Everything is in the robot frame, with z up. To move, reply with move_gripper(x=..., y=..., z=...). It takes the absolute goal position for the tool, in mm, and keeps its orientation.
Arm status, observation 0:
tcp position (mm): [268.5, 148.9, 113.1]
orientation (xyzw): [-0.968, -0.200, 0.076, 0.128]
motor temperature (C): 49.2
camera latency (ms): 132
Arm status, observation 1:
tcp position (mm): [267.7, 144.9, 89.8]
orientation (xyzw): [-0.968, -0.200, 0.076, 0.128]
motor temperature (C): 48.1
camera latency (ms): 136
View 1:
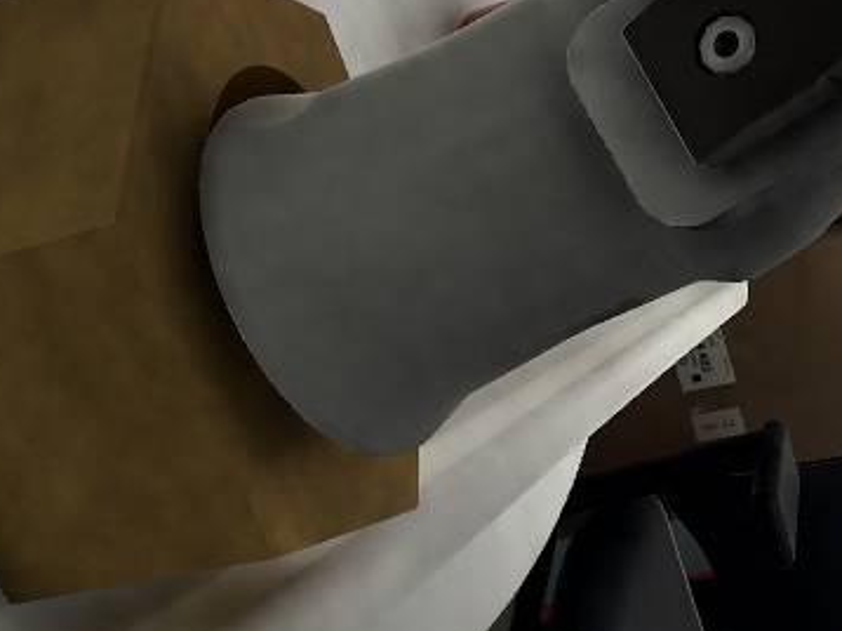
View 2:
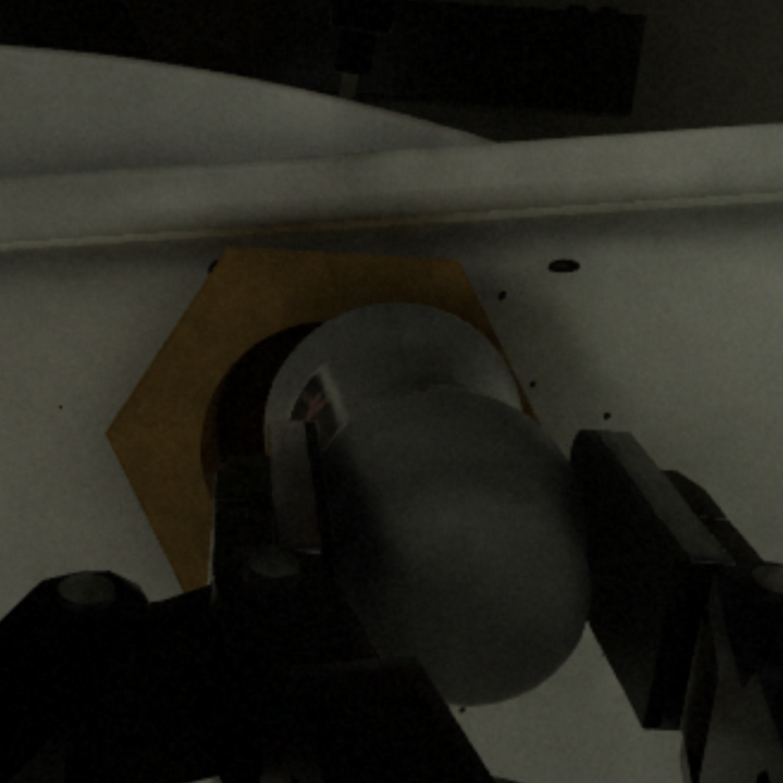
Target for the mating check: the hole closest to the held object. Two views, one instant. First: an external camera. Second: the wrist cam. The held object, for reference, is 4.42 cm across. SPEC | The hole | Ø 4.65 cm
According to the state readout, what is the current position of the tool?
[267.7, 144.9, 89.8]

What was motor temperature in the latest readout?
48.1 C

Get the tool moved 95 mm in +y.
move_gripper(x=267.7, y=239.9, z=89.8)

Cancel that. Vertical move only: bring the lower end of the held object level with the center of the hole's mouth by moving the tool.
move_gripper(x=267.7, y=144.9, z=83.5)
